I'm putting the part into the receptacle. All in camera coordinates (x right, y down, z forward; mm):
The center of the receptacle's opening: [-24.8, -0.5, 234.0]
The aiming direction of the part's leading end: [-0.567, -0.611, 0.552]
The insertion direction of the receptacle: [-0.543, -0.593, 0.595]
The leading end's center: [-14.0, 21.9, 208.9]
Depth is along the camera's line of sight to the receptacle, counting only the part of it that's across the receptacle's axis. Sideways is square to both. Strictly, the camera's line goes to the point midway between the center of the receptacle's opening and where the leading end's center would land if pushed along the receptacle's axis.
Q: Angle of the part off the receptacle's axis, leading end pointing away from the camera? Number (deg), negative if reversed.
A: -3

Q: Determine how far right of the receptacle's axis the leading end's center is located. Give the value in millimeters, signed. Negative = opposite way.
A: -7.8

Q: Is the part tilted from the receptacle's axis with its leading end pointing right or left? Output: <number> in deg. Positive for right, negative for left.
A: -1

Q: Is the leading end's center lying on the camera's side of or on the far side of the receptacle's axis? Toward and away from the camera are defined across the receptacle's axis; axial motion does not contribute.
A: Camera's side
